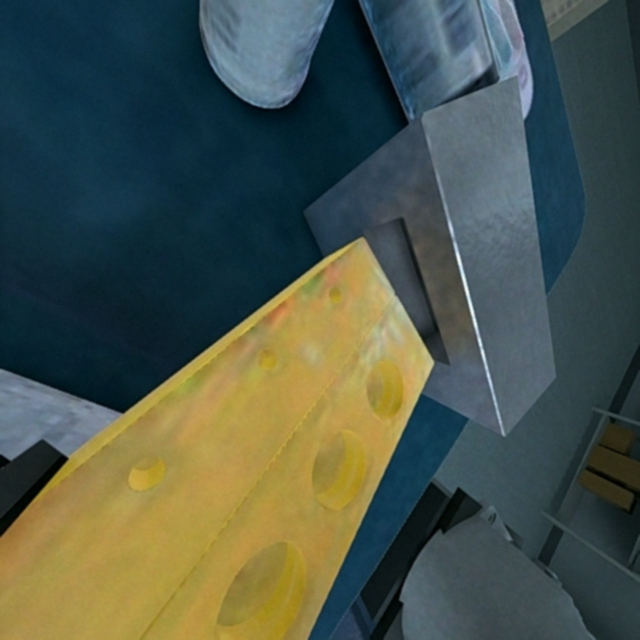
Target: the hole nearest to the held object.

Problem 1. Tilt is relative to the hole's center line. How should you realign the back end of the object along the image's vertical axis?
Tilt it up

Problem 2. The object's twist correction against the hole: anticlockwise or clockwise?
The twist correction is clockwise.

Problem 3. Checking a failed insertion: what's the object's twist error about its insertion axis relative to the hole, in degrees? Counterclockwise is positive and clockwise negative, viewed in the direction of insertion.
6°

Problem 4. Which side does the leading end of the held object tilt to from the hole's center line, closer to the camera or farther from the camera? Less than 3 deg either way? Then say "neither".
Farther

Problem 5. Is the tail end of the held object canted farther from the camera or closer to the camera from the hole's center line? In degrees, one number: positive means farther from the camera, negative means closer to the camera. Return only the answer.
-15

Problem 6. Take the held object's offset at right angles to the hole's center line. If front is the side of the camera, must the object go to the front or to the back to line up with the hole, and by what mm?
To the front, 7.5 mm.

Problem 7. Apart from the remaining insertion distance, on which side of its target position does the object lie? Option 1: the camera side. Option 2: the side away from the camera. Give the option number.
2

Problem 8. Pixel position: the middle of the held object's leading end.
[380, 309]

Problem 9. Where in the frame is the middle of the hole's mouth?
[406, 298]

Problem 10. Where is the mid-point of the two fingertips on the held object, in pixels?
[141, 578]

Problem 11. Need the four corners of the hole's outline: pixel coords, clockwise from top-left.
[362, 230], [403, 216], [450, 366], [409, 351]

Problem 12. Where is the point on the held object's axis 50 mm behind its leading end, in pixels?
[319, 390]

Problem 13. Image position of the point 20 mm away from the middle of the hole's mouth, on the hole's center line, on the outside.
[374, 321]
